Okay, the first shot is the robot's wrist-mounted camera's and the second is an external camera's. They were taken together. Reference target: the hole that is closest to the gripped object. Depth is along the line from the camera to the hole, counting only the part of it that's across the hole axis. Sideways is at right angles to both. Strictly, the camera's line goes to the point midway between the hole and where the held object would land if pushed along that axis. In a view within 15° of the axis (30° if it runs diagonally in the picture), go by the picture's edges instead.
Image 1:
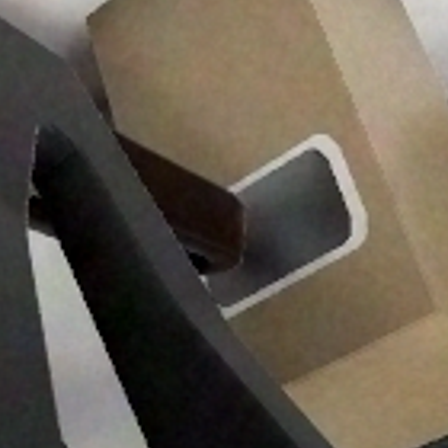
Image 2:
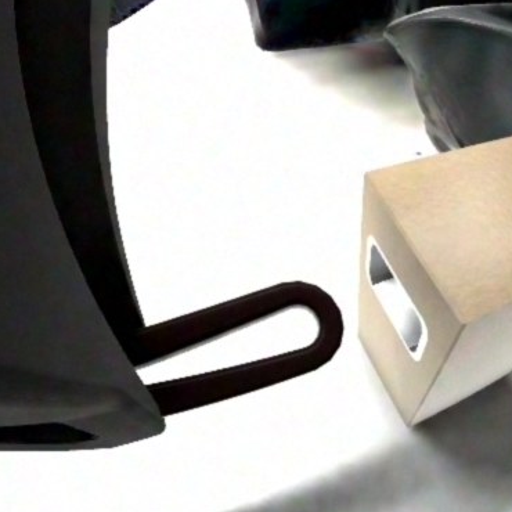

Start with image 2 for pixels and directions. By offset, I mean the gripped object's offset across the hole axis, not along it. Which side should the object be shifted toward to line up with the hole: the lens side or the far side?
the far side

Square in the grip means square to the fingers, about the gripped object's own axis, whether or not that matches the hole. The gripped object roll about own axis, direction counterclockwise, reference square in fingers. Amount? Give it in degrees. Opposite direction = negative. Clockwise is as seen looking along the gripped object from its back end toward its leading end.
-22

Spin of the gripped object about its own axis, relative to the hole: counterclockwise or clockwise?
clockwise

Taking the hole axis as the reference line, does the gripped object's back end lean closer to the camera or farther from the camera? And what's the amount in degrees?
1 degree farther

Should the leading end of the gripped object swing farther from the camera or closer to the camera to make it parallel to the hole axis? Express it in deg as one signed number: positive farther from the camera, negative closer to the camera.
1

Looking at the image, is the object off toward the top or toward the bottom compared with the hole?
It's off toward the top of the image.

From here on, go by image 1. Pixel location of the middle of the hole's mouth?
(268, 228)

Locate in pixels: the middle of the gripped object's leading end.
(216, 247)

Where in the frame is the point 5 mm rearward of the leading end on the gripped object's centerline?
(191, 236)

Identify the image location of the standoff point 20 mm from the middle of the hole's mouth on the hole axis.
(175, 185)

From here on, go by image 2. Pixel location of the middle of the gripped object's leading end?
(339, 312)

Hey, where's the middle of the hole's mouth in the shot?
(392, 299)

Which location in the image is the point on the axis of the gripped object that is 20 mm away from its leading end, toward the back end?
(236, 348)

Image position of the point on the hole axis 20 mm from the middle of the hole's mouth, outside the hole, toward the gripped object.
(300, 333)

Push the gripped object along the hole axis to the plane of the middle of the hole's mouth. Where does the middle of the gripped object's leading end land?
(398, 290)

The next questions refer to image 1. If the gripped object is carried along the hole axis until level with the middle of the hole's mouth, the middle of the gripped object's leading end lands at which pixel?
(272, 272)

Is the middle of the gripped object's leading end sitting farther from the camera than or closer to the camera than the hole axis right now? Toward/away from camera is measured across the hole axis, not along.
closer

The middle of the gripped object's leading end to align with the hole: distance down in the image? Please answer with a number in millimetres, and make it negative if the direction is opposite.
-4.9

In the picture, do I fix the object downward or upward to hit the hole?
Fix it upward in the picture.
